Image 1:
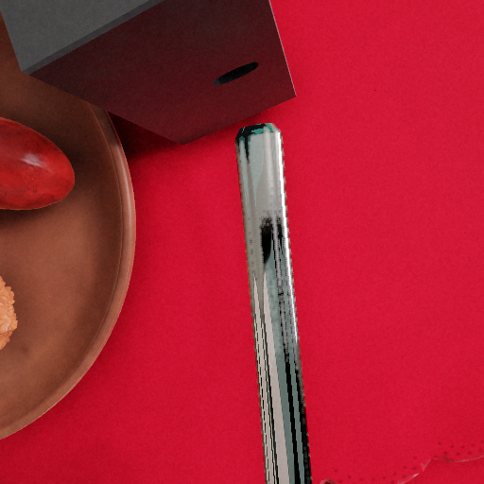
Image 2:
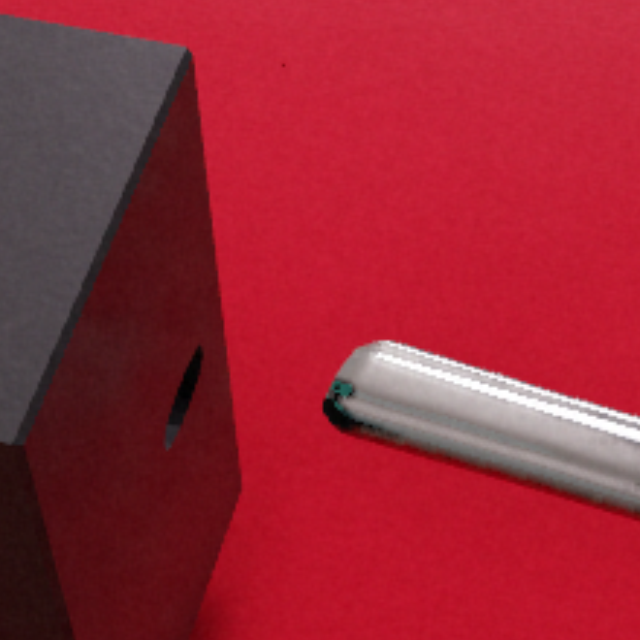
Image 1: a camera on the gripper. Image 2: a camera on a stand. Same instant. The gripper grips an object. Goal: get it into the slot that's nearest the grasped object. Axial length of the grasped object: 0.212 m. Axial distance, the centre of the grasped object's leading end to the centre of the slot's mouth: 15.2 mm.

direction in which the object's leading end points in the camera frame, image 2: [-0.87, -0.27, 0.42]
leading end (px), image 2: (342, 379)
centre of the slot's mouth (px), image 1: (235, 74)
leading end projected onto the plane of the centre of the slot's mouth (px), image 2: (183, 346)
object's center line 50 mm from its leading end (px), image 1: (274, 360)
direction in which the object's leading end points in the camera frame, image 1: [-0.07, -0.99, 0.10]
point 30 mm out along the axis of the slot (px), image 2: (496, 461)
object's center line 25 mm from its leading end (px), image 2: (595, 458)
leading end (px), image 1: (257, 126)
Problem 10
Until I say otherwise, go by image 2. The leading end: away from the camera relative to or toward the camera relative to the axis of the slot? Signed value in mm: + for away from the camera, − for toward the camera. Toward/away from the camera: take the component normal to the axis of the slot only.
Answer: -4.2
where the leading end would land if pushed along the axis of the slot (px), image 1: (234, 61)
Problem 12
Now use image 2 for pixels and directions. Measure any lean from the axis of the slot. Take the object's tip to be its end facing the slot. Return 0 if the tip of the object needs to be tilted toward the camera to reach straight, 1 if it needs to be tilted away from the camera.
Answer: 0
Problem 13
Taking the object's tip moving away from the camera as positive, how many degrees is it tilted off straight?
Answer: 15.0°
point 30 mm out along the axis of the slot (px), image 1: (276, 194)
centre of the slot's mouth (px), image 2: (183, 396)
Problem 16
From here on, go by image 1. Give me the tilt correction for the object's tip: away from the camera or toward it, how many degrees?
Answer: Toward the camera, 7.8°
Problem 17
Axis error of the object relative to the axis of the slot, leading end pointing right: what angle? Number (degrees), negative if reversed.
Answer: 14.0
